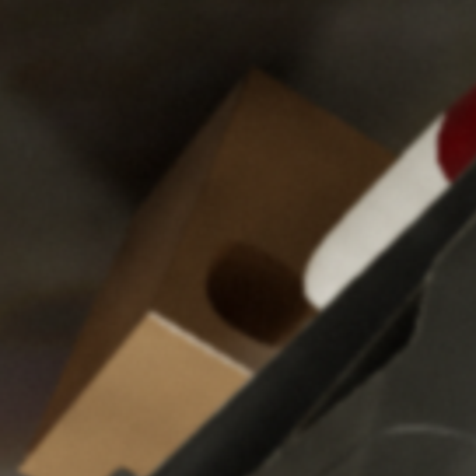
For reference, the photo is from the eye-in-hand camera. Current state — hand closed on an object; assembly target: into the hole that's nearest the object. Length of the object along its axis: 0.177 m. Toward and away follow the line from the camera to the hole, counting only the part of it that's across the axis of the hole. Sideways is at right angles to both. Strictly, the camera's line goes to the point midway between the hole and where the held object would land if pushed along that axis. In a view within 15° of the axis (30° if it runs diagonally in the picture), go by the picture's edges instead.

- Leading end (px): (317, 294)
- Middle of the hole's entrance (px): (257, 293)
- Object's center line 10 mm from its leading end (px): (359, 262)
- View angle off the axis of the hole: 44 degrees
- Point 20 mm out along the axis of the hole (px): (340, 199)
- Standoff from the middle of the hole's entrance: 5.8 mm
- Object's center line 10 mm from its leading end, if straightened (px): (359, 247)
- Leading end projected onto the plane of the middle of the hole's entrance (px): (293, 320)
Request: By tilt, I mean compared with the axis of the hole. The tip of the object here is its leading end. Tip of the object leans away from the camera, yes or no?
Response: Yes
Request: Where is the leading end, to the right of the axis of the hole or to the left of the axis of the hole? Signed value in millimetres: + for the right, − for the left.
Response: +5.3
